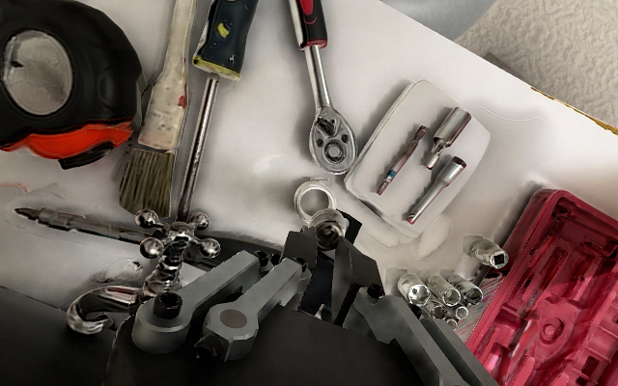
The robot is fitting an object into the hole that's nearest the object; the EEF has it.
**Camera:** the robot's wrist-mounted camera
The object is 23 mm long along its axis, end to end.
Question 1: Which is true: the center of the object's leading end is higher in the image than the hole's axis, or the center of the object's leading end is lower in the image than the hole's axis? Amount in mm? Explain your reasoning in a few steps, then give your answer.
Leading end at (326, 224), hole at (315, 205)
Gap along the axis ≈ 24.6 mm
Pushed straight in, it lands at (321, 217)
Its miss has a component of 11.5 px toward the bottom of the picture
Scale that way ≈ 1.56 px/mm
Offset = 11.5 / 1.56 = 7.4 mm
So: lower, 7.4 mm
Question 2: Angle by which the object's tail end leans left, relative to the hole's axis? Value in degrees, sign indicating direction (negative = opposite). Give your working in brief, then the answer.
Leading end at (326, 224)
20 mm back along its center line: (327, 232)
If it were straight, that would be at (331, 231)
The difference has a component of 3.3 px left
At about 1.93 px/mm, that's 3.3 / 1.93 = 1.7 mm
Its tail end leans asin(1.7 / 20) = 5° that way, so its leading end points right
So: 5
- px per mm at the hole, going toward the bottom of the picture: 1.6
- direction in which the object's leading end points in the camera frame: [0.00, -0.13, 0.99]
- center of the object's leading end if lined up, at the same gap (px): (320, 211)
